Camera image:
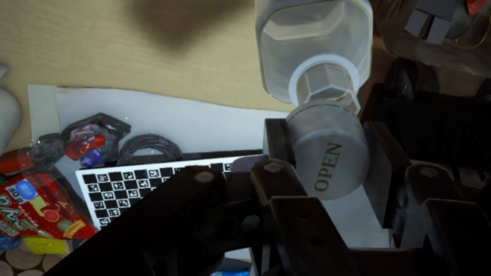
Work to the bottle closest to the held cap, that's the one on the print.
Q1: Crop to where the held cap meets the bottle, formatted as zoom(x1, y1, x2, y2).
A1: zoom(230, 50, 430, 250)
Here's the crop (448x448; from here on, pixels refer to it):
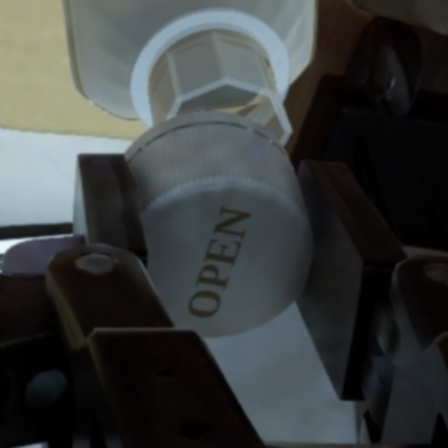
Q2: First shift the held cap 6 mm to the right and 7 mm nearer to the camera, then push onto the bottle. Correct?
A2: No. That move goes the wrong way. Swing the held cap's back end 7° further from the camera, pivoting on its leading end. Move the held cap 6 mm to the right and 7 mm further from the camera. Then slide it straight on.
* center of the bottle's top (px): x=224, y=135
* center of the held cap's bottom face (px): x=201, y=193
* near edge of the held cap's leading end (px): x=180, y=113
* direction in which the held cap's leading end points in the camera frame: [0.01, -0.50, 0.86]
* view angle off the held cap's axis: 31°
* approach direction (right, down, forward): [0.00, -0.60, 0.80]
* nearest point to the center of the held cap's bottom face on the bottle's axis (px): x=246, y=216
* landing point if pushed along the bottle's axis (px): x=184, y=113
